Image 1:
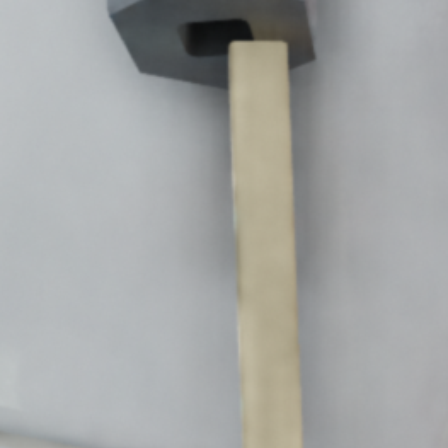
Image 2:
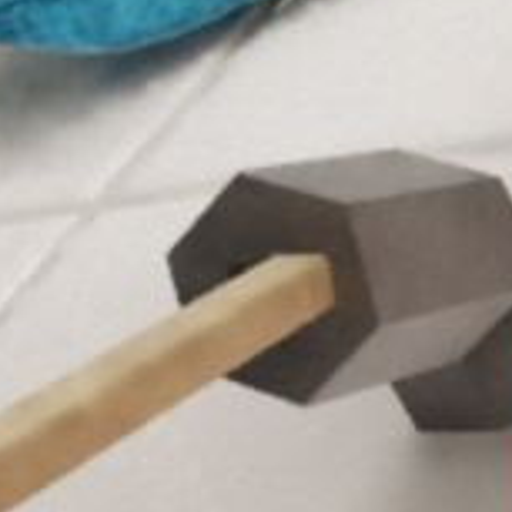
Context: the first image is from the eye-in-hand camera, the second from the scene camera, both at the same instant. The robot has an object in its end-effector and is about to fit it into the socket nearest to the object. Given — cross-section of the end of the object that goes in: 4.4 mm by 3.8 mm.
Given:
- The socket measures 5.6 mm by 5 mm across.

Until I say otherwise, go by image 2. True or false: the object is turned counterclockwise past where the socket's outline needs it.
False

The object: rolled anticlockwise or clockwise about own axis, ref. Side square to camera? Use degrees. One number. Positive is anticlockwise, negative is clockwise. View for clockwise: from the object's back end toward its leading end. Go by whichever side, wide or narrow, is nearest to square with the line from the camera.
-27.4

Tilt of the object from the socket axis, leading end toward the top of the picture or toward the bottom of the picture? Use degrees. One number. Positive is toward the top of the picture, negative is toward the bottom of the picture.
8.7

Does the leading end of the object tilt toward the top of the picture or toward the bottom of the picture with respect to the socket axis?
Up

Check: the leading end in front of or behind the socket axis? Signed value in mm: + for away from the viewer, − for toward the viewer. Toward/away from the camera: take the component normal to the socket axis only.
-3.1

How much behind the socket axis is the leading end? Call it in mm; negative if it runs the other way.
-3.1
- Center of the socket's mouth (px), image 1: (217, 38)
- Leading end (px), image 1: (257, 50)
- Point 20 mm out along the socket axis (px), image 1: (219, 288)
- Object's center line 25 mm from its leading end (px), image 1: (269, 375)
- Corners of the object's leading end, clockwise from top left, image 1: (229, 40), (288, 41), (283, 60), (227, 59)
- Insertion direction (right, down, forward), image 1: [-0.02, -0.99, 0.15]
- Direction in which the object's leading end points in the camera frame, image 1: [-0.04, -1.00, 0.00]
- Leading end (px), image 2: (301, 282)
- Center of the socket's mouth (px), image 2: (269, 289)
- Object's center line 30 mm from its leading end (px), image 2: (89, 409)
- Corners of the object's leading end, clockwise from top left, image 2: (267, 255), (327, 254), (335, 308), (275, 309)
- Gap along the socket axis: 1.2 mm
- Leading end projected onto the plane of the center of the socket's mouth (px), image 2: (309, 280)
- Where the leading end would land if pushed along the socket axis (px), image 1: (257, 36)
